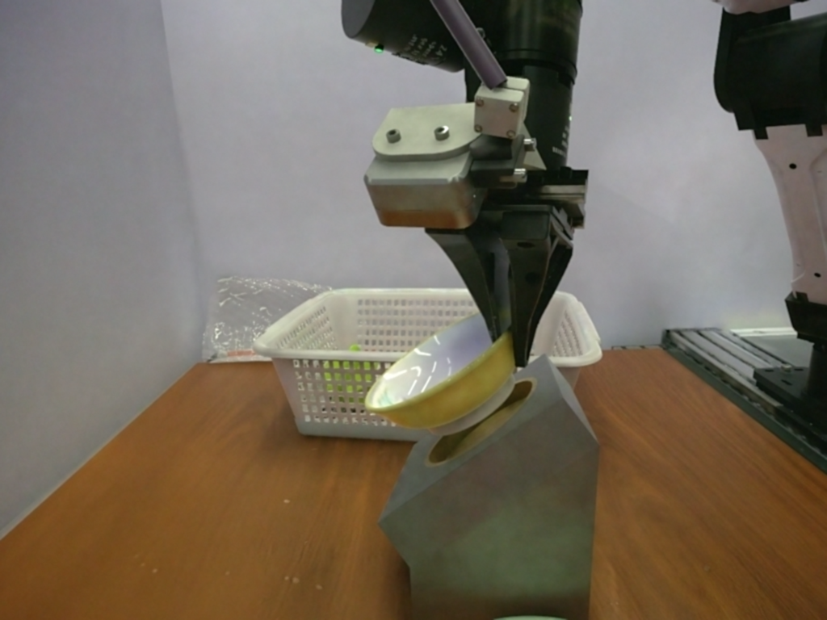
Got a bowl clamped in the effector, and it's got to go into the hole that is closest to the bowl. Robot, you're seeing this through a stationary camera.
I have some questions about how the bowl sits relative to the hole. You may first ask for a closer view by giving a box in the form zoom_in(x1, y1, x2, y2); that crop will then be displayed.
zoom_in(380, 310, 570, 500)
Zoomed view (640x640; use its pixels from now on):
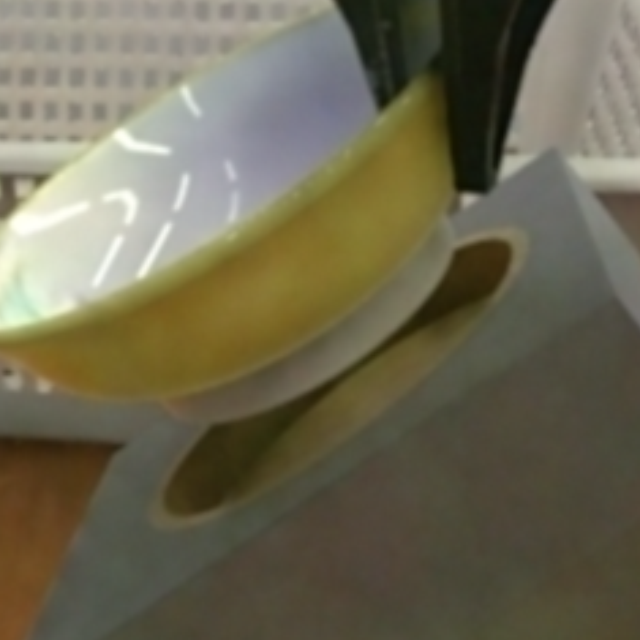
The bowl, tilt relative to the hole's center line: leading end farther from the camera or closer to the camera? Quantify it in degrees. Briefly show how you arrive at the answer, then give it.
If it were straight, the bowl would be seen about 79° from end-on
It's seen about 69° from end-on
Its back end leans 79 - 69 = 10° closer to the camera, so its leading end points farther from the camera
=> farther, 10°
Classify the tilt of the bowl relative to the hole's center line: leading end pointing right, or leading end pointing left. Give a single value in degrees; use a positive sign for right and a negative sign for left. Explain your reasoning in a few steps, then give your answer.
Leading end at (308, 315)
30 mm back along its center line: (229, 195)
If it were straight, that would be at (218, 197)
The difference has a component of 10.3 px right
At about 4.96 px/mm, that's 10.3 / 4.96 = 2.1 mm
Its back end leans asin(2.1 / 30) = 4° that way, so its leading end points left
=> -4
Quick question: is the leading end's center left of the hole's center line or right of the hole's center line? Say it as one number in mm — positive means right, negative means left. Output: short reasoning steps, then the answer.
Leading end at (308, 315), hole at (334, 372)
Gap along the axis ≈ 13.1 mm
Pushed straight in, it lands at (347, 366)
Its miss has a component of 13.2 px right
Scale that way ≈ 4.91 px/mm
Offset = 13.2 / 4.91 = 2.7 mm
=> 2.7
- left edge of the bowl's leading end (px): (167, 409)
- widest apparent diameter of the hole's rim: 434 px
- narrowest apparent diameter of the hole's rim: 99 px
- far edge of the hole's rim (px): (309, 337)
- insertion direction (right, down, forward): [0.61, 0.79, -0.02]
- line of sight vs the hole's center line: 77°
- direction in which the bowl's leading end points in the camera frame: [0.54, 0.83, 0.16]
